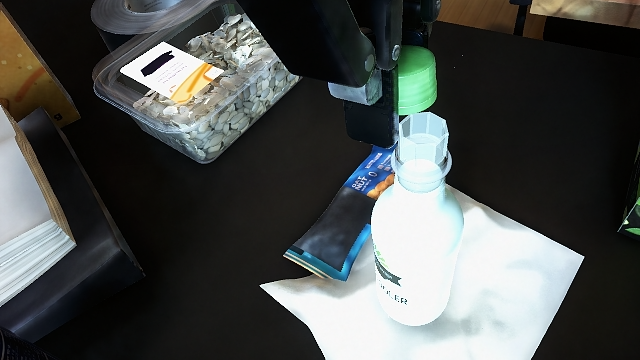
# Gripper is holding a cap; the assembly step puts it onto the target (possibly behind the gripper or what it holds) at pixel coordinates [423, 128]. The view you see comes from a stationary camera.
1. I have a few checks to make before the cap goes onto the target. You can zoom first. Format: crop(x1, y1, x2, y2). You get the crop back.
crop(360, 20, 500, 160)
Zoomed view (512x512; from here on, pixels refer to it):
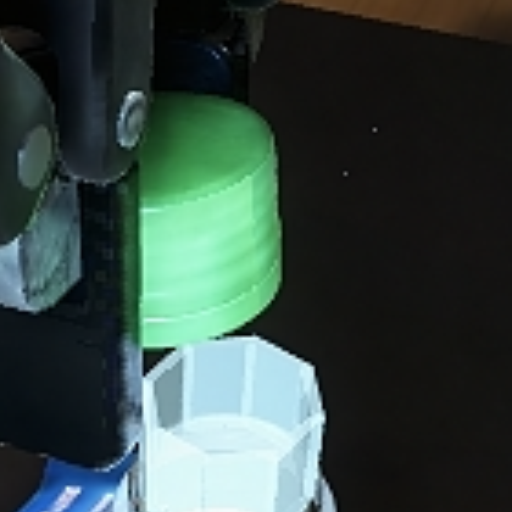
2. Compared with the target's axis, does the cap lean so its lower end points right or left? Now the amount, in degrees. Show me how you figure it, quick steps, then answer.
Lower end at x=161, y=283
10 mm back along its center line: x=155, y=204
If it were straight, that would be at x=163, y=212
The difference has a component of 7.8 px left
At about 9.43 px/mm, that's 7.8 / 9.43 = 0.8 mm
Its top leans asin(0.8 / 10) = 5° that way, so its lower end points right
So: right, 5 degrees
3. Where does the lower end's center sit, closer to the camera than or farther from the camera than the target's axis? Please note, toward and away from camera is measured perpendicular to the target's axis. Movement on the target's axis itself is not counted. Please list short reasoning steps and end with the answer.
Lower end at x=161, y=283, target at x=230, y=398
Gap along the axis ≈ 9.4 mm
Pushed straight on, it lands at x=160, y=344
Its miss has a component of 52.6 px farther from the camera
Scale that way ≈ 6.19 px/mm
Offset = 52.6 / 6.19 = 8.5 mm
So: farther
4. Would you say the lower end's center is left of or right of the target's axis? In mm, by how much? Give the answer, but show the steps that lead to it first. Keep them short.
Lower end at x=161, y=283, target at x=230, y=398
Gap along the axis ≈ 9.4 mm
Pushed straight on, it lands at x=160, y=344
Its miss has a component of 72.3 px left
Scale that way ≈ 8.93 px/mm
Offset = 72.3 / 8.93 = 8.1 mm
So: left, 8.1 mm
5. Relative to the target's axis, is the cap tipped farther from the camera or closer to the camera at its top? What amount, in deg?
farther, 9 degrees
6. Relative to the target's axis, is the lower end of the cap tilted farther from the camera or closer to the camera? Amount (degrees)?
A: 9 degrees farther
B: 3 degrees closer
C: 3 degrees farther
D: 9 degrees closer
D
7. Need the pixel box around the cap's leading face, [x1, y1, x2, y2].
[45, 223, 280, 349]
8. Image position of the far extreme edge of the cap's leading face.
x=167, y=223
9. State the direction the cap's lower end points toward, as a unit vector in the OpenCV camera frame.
[0.18, 0.74, 0.65]
